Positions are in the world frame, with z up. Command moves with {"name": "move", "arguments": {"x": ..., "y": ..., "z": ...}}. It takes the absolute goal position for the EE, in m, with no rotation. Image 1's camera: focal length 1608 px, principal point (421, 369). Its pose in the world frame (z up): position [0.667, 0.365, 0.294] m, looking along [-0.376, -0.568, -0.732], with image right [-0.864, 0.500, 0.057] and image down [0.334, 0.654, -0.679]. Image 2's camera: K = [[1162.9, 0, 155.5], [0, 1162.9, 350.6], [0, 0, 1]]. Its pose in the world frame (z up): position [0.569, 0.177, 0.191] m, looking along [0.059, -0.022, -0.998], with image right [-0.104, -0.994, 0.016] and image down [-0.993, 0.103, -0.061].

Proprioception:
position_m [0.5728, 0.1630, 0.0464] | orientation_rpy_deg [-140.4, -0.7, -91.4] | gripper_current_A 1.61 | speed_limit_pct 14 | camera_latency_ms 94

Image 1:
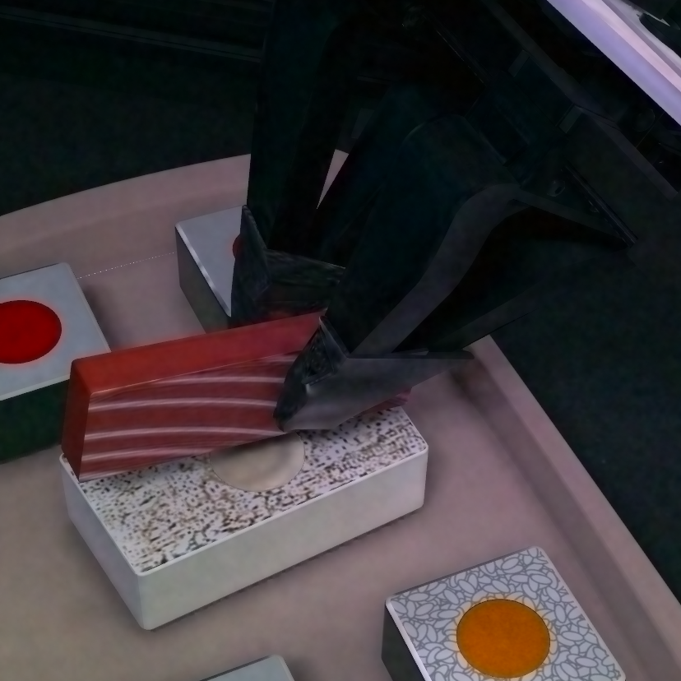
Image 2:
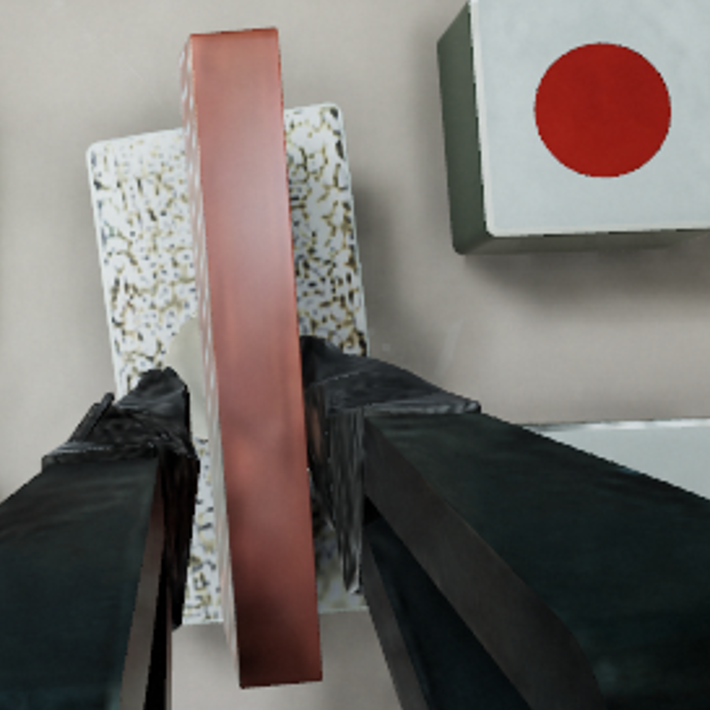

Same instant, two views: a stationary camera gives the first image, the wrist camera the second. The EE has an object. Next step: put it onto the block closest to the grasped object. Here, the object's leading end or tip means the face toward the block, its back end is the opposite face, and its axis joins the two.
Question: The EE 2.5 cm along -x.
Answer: {"name": "move", "arguments": {"x": 0.5478, "y": 0.1630, "z": 0.0464}}
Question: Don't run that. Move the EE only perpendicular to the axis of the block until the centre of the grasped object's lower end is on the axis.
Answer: {"name": "move", "arguments": {"x": 0.5707, "y": 0.1617, "z": 0.0464}}
